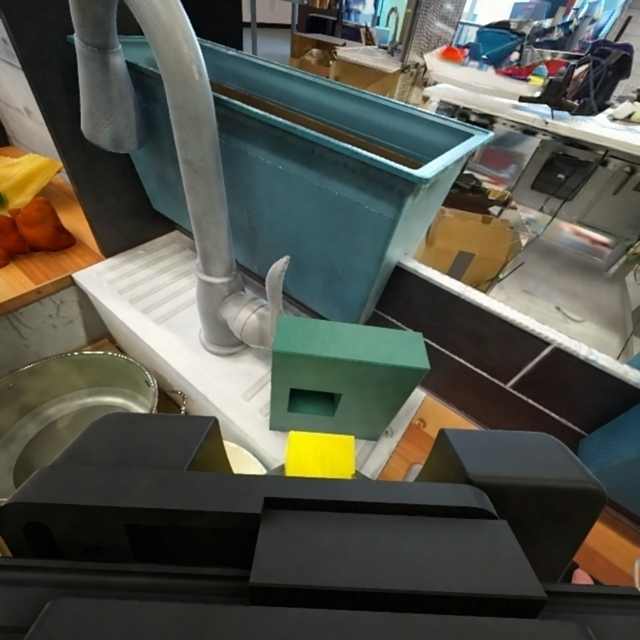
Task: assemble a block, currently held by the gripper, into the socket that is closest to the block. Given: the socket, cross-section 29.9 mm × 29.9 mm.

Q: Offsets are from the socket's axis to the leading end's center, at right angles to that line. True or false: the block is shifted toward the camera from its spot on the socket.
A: True
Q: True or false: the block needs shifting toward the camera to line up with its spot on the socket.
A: False
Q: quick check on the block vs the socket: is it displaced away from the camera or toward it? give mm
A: toward the camera, 20 mm
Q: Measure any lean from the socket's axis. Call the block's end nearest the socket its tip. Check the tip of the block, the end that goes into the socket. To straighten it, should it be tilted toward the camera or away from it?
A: Away from it
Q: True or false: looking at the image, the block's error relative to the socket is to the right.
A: True
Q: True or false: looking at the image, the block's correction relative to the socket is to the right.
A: False
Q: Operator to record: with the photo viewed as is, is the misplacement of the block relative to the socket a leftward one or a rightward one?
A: Rightward
